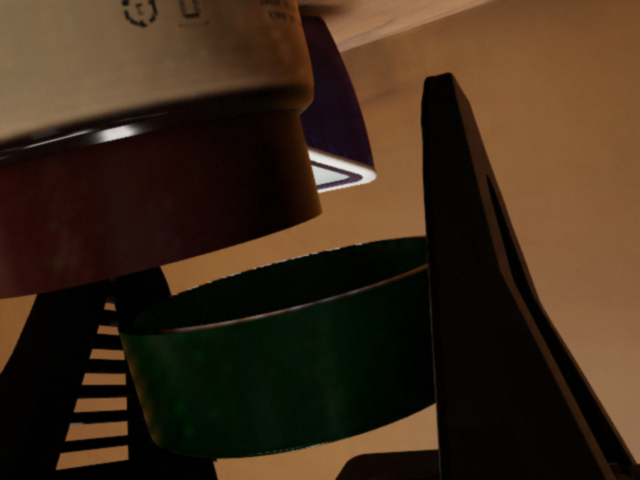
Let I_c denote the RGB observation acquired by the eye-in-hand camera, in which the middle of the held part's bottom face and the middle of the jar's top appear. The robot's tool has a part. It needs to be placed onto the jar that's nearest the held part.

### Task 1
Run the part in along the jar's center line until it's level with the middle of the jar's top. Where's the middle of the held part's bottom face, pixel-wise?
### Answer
(278, 220)
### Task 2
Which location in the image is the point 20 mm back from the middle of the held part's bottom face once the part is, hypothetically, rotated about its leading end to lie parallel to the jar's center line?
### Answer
(317, 377)
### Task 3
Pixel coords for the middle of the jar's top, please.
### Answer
(163, 249)
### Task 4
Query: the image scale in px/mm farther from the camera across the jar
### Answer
0.6
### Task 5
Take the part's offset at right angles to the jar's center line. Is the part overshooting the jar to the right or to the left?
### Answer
right
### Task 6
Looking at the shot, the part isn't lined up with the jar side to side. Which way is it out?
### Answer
Right
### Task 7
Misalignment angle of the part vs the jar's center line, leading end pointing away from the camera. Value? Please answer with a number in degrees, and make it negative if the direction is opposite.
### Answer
+1.1
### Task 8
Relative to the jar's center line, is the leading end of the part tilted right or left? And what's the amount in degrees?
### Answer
0.0°
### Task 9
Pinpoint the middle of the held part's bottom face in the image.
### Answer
(292, 276)
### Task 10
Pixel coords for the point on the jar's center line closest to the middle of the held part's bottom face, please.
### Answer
(179, 307)
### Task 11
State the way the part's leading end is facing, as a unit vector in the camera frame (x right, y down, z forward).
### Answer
[-0.23, -0.97, -0.09]
